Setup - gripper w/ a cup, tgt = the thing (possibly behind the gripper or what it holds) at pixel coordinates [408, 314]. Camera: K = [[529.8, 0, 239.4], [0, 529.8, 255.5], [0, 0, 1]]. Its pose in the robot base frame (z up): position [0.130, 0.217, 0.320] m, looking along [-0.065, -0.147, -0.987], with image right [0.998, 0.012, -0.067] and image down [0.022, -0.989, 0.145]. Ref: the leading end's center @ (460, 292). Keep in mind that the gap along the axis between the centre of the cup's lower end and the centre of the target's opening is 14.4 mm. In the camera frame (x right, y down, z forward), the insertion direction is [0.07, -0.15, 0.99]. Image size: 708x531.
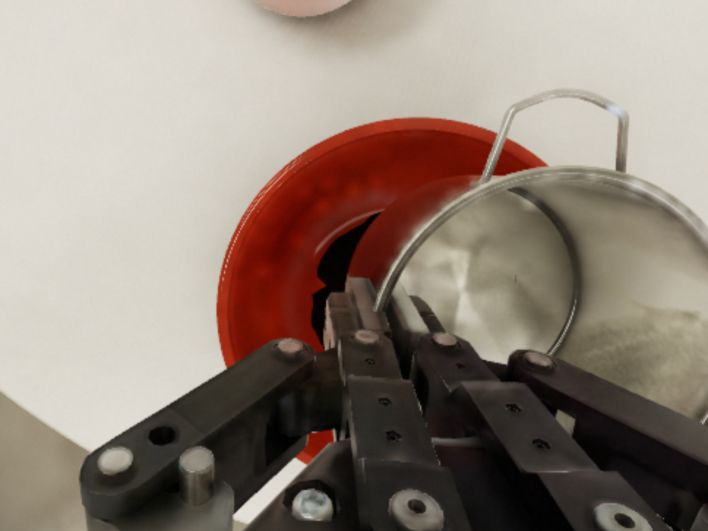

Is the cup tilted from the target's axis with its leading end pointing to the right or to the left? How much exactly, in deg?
left, 1°

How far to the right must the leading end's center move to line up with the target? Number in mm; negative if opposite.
-15.9

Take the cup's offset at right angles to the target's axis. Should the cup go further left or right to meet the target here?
left

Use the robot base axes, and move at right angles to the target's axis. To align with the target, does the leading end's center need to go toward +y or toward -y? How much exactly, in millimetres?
-y, 13.3 mm

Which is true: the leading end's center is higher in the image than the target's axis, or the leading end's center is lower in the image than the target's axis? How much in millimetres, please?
higher, 13.1 mm

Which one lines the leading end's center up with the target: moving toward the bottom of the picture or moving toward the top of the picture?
down

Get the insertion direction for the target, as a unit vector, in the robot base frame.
[0.00, 0.00, -1.00]

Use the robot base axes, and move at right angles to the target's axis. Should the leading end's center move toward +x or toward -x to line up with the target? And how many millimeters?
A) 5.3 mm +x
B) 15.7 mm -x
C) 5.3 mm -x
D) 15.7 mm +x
B

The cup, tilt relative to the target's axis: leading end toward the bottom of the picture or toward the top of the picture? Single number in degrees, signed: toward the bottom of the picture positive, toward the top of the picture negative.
-1

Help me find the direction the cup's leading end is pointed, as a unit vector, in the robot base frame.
[-0.02, 0.02, -1.00]

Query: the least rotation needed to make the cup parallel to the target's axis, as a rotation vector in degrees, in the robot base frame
[-1, -1, 0]
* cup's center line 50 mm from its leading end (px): (522, 331)
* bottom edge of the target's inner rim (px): (400, 483)
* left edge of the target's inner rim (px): (226, 311)
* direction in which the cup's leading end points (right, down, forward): [0.05, -0.16, 0.99]
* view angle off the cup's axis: 24°
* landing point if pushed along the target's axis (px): (448, 284)
